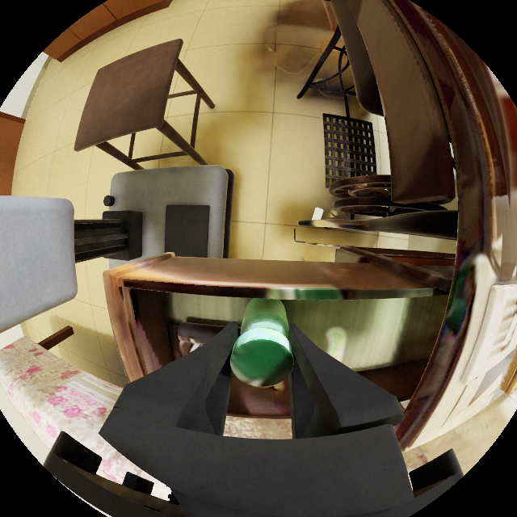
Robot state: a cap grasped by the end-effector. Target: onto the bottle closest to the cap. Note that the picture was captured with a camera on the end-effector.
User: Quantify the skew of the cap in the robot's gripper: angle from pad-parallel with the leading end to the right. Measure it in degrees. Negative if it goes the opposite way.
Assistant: 0
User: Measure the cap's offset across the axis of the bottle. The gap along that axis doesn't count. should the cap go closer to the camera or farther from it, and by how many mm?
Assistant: farther from the camera, 2.1 mm
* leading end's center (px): [262, 352]
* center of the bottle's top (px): [264, 345]
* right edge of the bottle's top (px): [287, 346]
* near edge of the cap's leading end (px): [263, 327]
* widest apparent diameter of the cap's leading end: 58 px
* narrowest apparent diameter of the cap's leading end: 46 px
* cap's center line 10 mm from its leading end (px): [261, 364]
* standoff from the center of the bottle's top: 9.4 mm
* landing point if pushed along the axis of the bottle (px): [262, 342]
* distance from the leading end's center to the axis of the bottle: 2.3 mm
